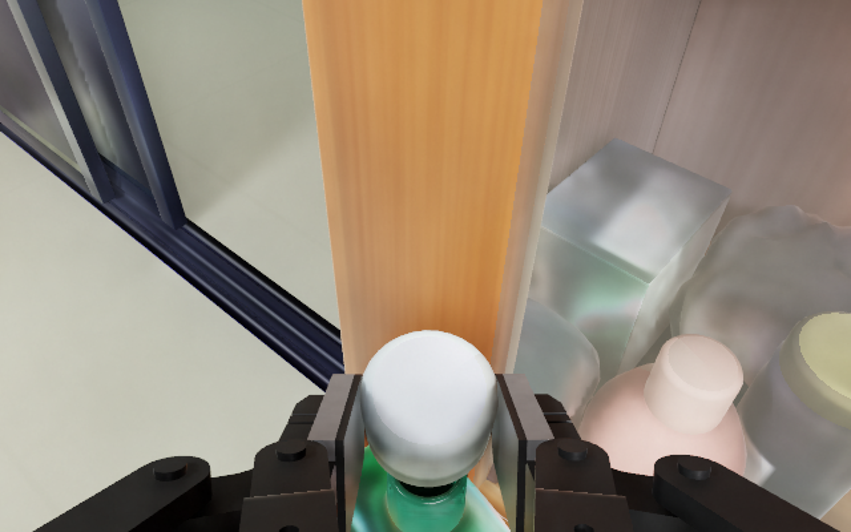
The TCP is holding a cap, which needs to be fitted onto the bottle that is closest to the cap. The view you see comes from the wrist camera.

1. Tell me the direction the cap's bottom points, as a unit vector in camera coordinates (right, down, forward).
[-0.01, 0.52, 0.85]
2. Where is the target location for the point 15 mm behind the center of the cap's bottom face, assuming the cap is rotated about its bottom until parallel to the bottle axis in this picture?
(429, 389)
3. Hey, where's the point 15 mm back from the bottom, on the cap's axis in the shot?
(428, 402)
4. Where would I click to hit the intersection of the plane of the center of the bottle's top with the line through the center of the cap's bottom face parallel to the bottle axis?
(426, 465)
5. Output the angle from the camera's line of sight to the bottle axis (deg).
28
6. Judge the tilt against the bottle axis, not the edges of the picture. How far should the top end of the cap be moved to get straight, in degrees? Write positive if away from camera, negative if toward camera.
+13°
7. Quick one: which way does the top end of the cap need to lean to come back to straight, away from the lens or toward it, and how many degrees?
Away from the lens, 13°
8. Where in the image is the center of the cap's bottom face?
(427, 423)
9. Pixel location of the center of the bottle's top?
(427, 465)
